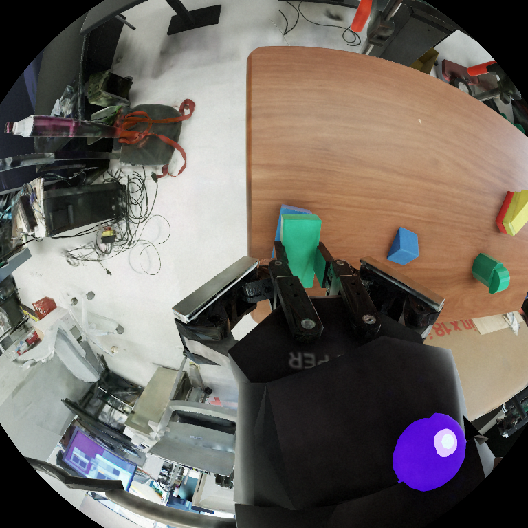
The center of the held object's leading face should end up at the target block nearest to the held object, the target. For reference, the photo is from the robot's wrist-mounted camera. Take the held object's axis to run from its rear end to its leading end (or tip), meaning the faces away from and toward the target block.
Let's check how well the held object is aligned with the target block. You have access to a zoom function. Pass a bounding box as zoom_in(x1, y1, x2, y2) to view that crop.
zoom_in(220, 190, 340, 310)
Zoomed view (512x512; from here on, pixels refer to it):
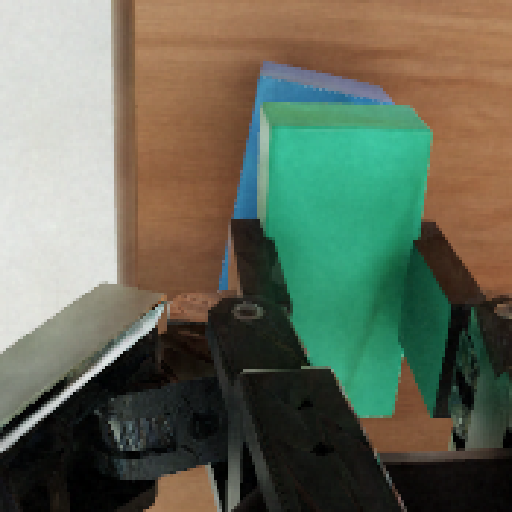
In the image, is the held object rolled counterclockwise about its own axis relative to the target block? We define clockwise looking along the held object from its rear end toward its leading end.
Yes
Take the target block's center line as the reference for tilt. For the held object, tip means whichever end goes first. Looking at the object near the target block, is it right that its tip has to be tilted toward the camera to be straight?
No
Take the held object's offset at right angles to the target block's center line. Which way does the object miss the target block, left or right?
right
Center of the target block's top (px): [299, 223]
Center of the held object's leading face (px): [325, 250]
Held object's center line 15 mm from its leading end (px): [338, 287]
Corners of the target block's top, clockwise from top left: [259, 74], [397, 103], [334, 360], [207, 334]
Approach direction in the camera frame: [0.11, -0.37, 0.92]
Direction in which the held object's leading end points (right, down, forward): [-0.03, -0.51, 0.86]
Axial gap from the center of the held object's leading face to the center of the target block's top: 19 mm
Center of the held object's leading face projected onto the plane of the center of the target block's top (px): [322, 223]
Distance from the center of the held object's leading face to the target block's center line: 5 mm
